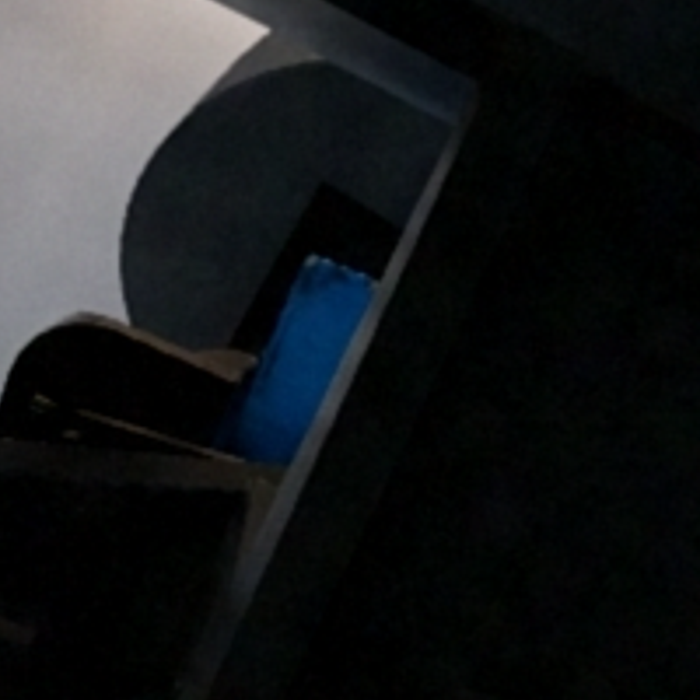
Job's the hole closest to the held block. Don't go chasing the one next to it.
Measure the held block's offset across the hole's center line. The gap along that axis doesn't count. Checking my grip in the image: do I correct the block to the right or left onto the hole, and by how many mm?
Left, 5.4 mm
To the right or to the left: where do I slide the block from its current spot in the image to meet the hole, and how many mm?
To the left, 5.4 mm
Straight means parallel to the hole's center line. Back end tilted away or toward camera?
away
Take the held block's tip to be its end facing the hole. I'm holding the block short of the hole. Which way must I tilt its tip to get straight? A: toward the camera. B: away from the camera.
B
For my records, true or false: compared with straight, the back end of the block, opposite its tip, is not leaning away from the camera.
False
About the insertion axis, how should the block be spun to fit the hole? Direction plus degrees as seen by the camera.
CW 6°
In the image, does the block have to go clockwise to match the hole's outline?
Yes.
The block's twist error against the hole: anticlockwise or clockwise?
The twist error is anticlockwise.
